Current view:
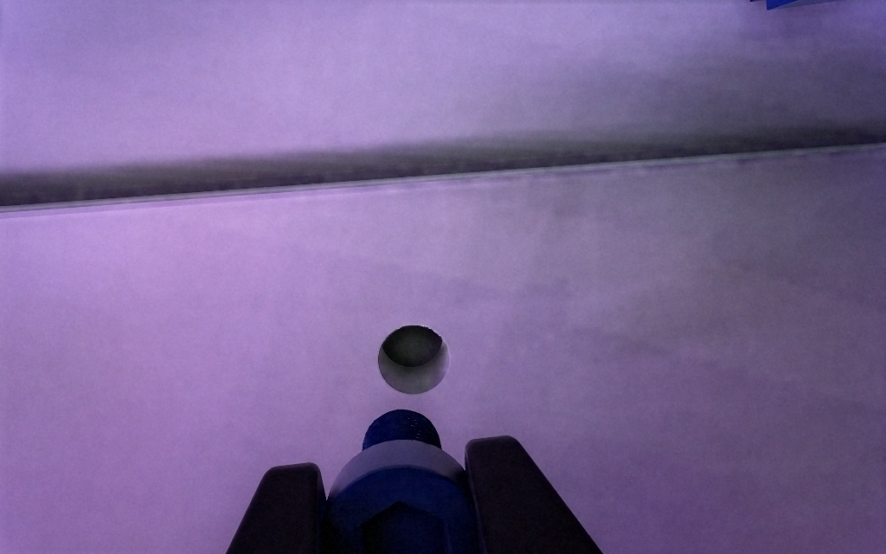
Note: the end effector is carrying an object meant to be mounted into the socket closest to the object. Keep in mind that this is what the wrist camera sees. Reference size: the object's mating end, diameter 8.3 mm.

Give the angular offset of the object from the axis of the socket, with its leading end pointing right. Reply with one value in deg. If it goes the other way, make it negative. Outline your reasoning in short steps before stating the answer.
Leading end at (401, 446)
20 mm back along its center line: (400, 508)
If it were straight, that would be at (404, 525)
The difference has a component of 4.3 px left
At about 11.94 px/mm, that's 4.3 / 11.94 = 0.4 mm
Its tail end leans asin(0.4 / 20) = 1° that way, so its leading end points right
So: 1

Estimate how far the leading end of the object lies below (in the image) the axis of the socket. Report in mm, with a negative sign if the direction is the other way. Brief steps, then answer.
Leading end at (401, 446), socket at (413, 359)
Gap along the axis ≈ 22.2 mm
Pushed straight in, it lands at (399, 389)
Its miss has a component of 29.1 px down in the image
Scale that way ≈ 7.52 px/mm
Offset = 29.1 / 7.52 = 3.9 mm
So: 3.9

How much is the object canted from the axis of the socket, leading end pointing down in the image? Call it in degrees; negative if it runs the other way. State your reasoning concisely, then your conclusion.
Leading end at (401, 446)
20 mm back along its center line: (400, 508)
If it were straight, that would be at (404, 525)
The difference has a component of 16.4 px up in the image
At about 11.33 px/mm, that's 16.4 / 11.33 = 1.4 mm
Its tail end leans asin(1.4 / 20) = 4° that way, so its leading end points down in the image
So: 4

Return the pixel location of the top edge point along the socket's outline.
(413, 325)

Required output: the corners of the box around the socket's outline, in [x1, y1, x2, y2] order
[379, 325, 448, 393]

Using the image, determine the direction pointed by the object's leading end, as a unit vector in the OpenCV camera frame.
[-0.04, -0.08, 1.00]

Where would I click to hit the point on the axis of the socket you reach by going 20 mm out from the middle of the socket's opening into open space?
(418, 404)

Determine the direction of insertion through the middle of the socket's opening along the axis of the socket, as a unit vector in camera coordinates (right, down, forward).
[-0.06, -0.15, 0.99]

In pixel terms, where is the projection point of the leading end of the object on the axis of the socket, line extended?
(419, 410)
